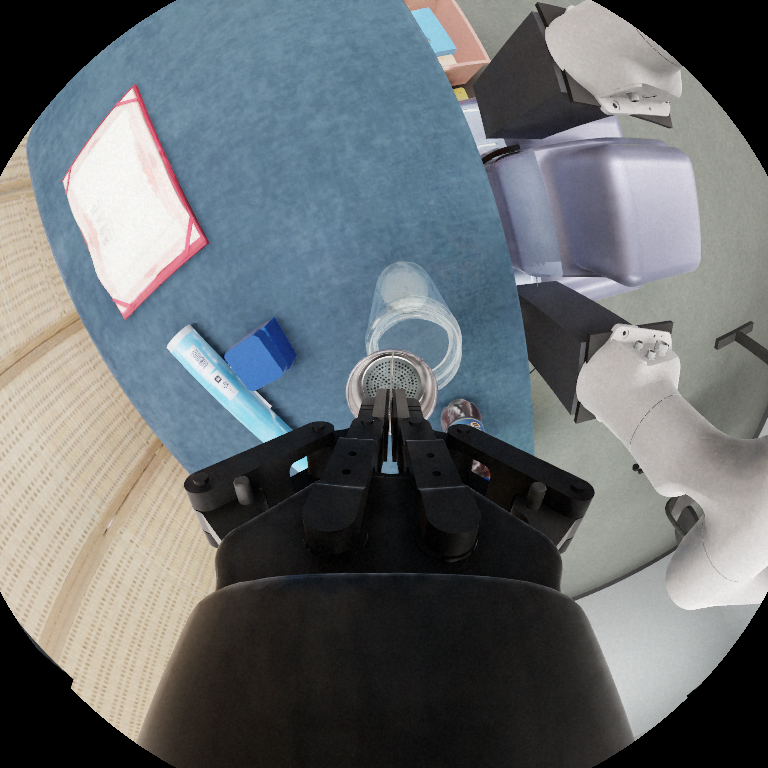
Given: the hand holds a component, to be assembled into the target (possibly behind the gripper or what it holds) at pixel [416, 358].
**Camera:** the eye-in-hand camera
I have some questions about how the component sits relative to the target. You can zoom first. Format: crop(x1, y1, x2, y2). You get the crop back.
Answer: crop(280, 290, 490, 500)
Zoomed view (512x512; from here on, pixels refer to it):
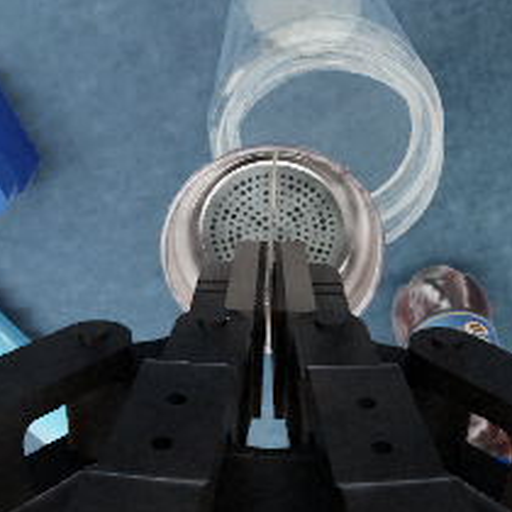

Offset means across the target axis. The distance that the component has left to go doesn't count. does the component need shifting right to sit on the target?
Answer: yes

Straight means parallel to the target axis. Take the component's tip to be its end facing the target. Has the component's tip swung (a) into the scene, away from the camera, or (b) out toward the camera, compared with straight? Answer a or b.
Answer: a

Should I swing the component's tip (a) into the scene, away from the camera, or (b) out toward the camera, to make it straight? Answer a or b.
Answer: b

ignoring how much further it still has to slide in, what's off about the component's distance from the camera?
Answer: it's too far

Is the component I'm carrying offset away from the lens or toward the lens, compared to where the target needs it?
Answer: It's offset away from the lens.

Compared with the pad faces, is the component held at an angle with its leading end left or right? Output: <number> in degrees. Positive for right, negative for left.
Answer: 0

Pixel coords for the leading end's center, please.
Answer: (272,232)

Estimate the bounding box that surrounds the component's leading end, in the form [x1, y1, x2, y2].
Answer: [184, 147, 359, 311]

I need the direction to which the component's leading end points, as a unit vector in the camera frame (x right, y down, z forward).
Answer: [0.01, -0.34, 0.94]

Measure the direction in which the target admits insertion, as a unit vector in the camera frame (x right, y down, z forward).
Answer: [0.01, -0.53, 0.85]

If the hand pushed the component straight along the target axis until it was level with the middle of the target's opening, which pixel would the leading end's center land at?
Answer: (272,201)

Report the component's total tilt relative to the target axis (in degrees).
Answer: 12
